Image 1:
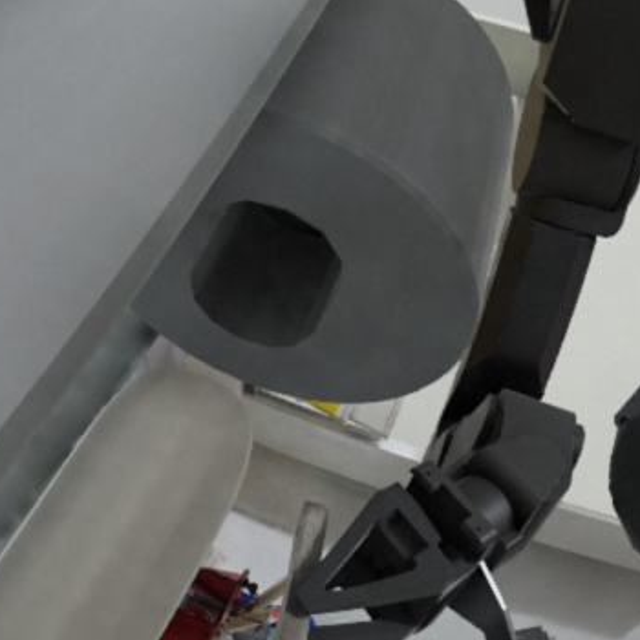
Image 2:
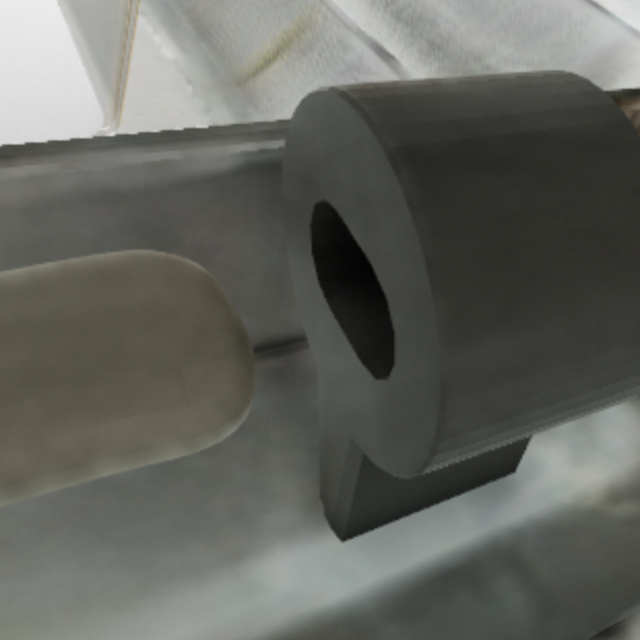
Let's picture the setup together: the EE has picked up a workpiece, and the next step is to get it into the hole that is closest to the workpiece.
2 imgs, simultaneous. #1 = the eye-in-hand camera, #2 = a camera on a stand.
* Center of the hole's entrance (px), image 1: [260, 282]
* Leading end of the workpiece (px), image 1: [202, 398]
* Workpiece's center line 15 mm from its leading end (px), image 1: [132, 518]
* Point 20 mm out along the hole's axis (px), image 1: [182, 429]
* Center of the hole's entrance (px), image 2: [349, 289]
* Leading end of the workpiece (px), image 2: [236, 330]
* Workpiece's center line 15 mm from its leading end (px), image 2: [90, 368]
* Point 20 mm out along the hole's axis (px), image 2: [180, 324]
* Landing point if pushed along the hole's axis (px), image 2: [358, 303]
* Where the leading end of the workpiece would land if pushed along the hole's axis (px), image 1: [255, 295]
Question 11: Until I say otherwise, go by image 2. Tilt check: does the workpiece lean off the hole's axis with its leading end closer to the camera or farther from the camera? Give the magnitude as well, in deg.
1 deg farther
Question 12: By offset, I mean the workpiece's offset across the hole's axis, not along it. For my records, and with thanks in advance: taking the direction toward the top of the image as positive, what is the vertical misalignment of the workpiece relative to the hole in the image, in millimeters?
-2.0 mm
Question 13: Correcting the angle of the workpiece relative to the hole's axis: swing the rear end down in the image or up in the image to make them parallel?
Up
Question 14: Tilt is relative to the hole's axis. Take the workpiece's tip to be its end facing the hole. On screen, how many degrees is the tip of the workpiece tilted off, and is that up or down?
2°, up
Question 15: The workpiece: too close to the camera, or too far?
Too close
